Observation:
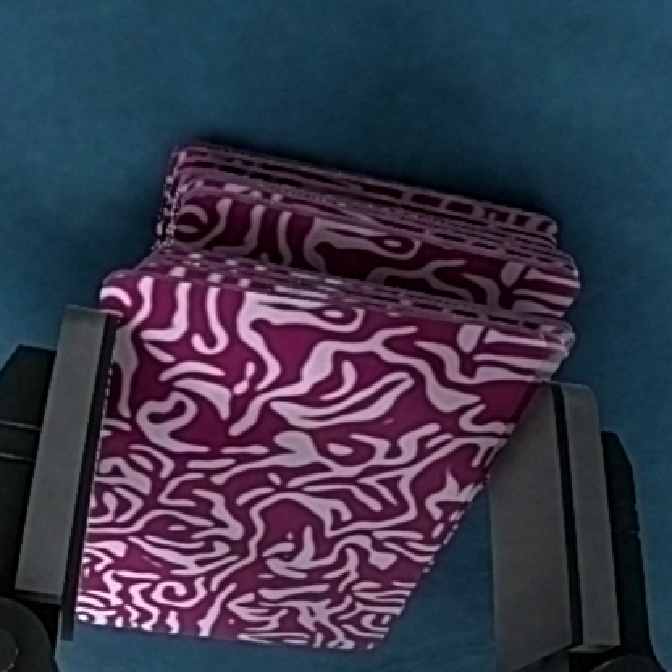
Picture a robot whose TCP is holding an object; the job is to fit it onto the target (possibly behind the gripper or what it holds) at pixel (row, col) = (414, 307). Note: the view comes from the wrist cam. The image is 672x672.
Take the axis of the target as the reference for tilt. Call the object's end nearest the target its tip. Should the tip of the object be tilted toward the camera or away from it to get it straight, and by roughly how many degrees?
Toward the camera, 6°

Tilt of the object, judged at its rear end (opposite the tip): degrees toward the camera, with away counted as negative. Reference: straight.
6°

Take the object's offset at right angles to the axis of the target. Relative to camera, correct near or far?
Far

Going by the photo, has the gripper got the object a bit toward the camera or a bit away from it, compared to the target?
A bit toward the camera, 1.2 mm.

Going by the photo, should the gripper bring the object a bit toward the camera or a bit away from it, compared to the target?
A bit away from the camera, 1.2 mm.

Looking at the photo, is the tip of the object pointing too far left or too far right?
It's pointing too far left.

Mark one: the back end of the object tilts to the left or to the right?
right

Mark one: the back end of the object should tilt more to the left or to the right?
left

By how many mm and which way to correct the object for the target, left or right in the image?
2.6 mm right

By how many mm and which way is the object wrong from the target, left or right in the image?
2.6 mm left
